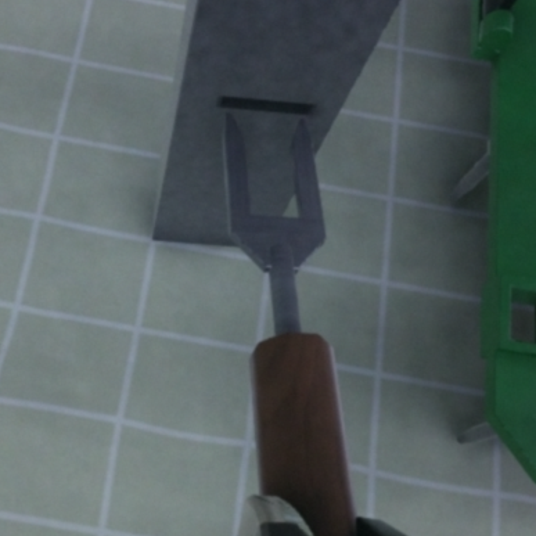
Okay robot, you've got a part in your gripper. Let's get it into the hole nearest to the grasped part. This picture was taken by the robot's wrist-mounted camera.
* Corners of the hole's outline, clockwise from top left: (222, 96), (313, 104), (308, 115), (219, 107)
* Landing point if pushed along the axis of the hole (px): (264, 101)
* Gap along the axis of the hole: 6 mm

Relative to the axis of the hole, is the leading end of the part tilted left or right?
Left

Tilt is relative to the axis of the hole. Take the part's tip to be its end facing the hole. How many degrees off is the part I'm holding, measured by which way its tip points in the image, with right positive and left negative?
-4°
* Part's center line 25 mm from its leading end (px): (272, 188)

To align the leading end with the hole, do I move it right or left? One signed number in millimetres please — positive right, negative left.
0
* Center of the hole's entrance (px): (266, 105)

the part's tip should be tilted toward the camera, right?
yes

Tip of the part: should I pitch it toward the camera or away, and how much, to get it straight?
Toward, 9°
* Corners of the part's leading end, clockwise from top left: (225, 111), (306, 118), (302, 126), (223, 119)

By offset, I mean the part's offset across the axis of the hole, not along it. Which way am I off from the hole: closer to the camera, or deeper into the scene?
Closer to the camera.

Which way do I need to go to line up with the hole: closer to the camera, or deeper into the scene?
Deeper into the scene.
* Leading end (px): (264, 119)
